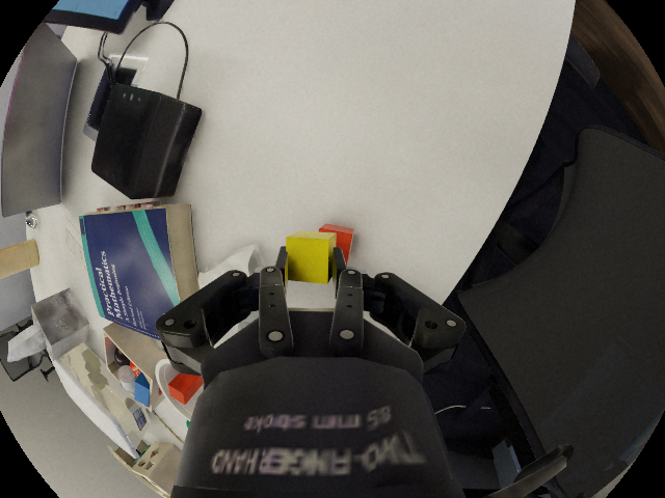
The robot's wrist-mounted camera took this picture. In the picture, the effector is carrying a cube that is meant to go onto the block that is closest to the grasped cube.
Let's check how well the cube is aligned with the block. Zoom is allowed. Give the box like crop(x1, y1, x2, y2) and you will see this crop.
crop(270, 190, 380, 300)
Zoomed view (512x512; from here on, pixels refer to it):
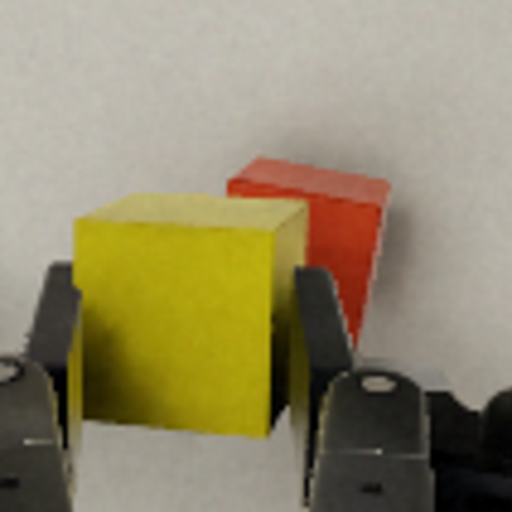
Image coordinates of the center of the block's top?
(291, 267)
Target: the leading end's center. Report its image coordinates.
(217, 286)
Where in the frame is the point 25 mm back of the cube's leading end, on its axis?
(178, 321)
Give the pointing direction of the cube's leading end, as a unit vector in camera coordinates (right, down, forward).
[0.17, -0.20, 0.97]
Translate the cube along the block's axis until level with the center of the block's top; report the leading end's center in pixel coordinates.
(253, 247)
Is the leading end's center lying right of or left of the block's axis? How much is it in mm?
left, 7 mm
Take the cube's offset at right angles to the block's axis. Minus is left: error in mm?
-7 mm
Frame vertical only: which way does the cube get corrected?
Toward the bottom
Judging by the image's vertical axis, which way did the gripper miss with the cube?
Up
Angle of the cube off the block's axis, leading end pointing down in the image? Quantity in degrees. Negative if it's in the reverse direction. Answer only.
2
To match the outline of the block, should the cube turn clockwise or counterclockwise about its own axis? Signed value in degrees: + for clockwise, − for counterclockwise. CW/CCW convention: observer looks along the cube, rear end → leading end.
8
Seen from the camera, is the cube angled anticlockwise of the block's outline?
Yes
